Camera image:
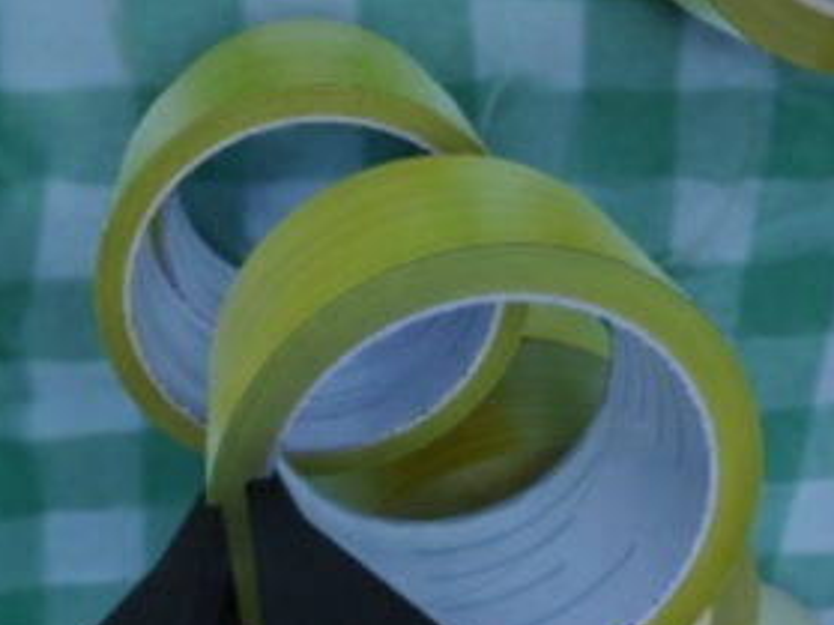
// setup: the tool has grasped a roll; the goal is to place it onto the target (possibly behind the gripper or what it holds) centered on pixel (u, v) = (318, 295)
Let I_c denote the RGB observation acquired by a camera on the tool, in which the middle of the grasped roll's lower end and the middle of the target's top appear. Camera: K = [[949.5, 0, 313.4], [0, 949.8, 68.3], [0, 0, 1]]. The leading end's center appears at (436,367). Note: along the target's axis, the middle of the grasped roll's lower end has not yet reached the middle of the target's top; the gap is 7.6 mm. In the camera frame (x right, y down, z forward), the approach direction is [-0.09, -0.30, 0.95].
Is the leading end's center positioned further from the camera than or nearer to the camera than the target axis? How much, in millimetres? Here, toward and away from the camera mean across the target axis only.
19 mm further
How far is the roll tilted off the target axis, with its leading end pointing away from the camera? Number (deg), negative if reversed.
3
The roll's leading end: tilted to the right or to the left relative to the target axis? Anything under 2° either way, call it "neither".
neither
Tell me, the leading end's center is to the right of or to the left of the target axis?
Right
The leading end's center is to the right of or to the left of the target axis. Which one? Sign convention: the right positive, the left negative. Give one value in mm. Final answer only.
20
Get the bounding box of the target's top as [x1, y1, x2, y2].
[93, 85, 534, 478]
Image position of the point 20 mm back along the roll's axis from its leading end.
(460,427)
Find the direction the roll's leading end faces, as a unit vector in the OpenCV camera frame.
[-0.10, -0.25, 0.96]
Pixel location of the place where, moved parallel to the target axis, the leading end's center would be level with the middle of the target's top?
(428,345)
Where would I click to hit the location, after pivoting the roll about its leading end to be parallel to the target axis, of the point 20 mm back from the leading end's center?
(459,432)
